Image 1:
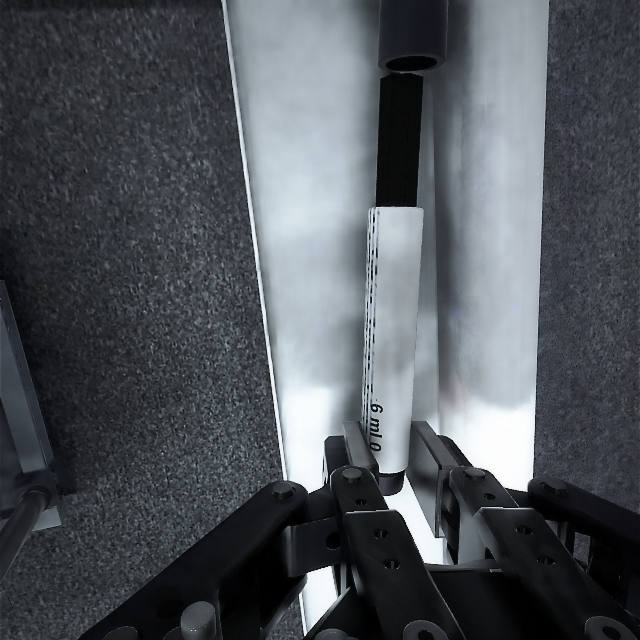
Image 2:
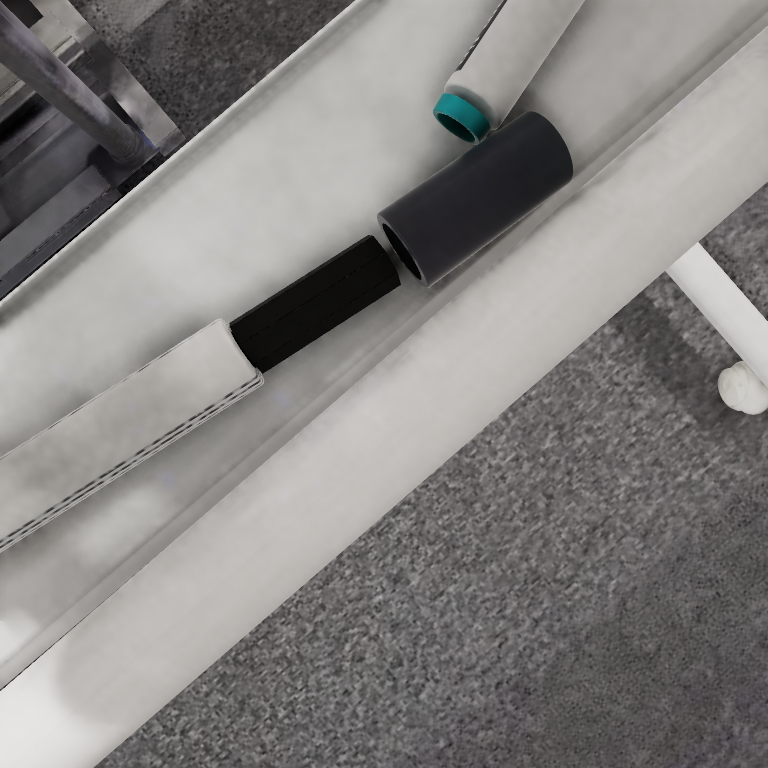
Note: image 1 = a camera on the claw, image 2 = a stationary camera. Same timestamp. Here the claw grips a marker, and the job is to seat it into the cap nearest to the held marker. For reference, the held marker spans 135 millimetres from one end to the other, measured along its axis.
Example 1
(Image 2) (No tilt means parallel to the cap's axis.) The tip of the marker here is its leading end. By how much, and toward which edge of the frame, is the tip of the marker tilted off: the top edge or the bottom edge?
3° toward the bottom edge
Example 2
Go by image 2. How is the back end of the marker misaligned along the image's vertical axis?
Tilted up
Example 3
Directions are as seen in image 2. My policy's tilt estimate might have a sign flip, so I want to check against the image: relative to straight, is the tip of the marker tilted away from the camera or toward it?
The tip is tilted away from the camera.
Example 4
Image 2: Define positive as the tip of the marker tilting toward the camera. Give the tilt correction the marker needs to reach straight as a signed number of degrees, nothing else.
3
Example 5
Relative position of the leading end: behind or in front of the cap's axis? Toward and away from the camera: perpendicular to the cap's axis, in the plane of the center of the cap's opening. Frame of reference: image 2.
Behind
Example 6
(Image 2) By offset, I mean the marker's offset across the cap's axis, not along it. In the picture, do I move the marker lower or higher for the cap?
Move it lower in the picture.
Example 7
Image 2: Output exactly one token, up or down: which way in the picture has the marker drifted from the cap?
up
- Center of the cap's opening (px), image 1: (411, 62)
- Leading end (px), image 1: (401, 80)
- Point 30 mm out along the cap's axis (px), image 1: (407, 168)
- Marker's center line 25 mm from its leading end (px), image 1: (397, 165)
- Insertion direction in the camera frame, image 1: [-0.01, -0.97, -0.25]
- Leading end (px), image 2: (384, 259)
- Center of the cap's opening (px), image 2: (403, 250)
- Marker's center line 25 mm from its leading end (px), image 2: (293, 318)
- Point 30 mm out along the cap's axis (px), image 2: (294, 328)
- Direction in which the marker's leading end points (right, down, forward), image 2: [0.83, -0.55, 0.07]
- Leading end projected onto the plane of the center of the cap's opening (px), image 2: (399, 249)
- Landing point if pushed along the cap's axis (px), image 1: (402, 65)
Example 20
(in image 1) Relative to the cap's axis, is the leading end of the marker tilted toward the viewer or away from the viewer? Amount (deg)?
4° away
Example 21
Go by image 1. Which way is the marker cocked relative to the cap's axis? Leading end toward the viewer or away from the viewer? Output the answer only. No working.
Away
